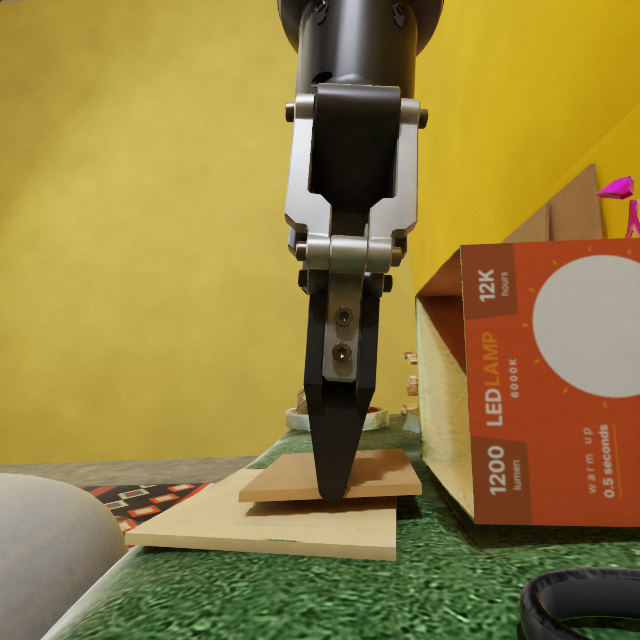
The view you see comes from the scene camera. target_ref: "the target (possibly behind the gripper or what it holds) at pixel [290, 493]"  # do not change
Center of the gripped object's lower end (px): [335, 475]
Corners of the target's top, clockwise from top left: [124, 534], [237, 467], [398, 466], [396, 545]
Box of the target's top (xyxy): [124, 466, 398, 545]
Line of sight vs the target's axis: 74 deg
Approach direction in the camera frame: [0.05, 0.99, -0.14]
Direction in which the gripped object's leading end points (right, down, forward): [0.04, 0.99, -0.14]
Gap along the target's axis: 4.5 mm
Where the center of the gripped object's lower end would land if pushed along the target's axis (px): [336, 488]

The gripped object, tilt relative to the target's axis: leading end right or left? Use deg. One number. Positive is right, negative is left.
-1

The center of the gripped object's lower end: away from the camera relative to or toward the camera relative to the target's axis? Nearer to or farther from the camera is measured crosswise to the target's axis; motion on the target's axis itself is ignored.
Away

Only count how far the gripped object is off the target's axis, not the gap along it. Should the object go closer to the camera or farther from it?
Closer

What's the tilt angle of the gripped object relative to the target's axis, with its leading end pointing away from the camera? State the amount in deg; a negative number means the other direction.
0
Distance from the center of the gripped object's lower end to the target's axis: 16.4 mm
